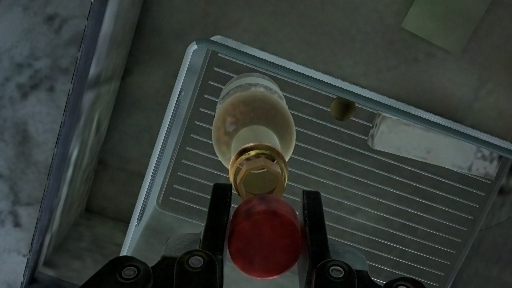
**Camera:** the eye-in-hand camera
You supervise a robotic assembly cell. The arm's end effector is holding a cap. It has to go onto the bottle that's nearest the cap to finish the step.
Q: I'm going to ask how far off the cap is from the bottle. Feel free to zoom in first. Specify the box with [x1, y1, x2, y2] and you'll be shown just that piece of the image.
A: [190, 148, 330, 288]
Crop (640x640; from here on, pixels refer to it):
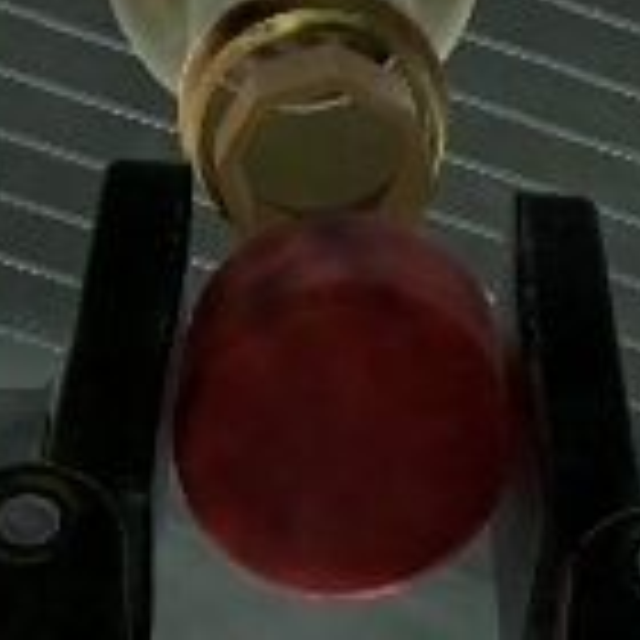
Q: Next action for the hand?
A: Move the cap 3 mm toward the viewer. Then guide it straight on.
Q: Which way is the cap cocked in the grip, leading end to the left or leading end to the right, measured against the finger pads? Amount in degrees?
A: Left, 1 degree
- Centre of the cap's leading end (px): [341, 363]
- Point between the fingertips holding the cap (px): [341, 266]
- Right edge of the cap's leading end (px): [503, 346]
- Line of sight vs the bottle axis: 20 degrees
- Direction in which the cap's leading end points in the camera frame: [-0.01, -0.27, 0.96]
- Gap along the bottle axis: 31 mm
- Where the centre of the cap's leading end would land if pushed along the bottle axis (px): [324, 217]
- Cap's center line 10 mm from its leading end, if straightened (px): [348, 421]
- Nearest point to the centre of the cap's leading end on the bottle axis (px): [341, 321]
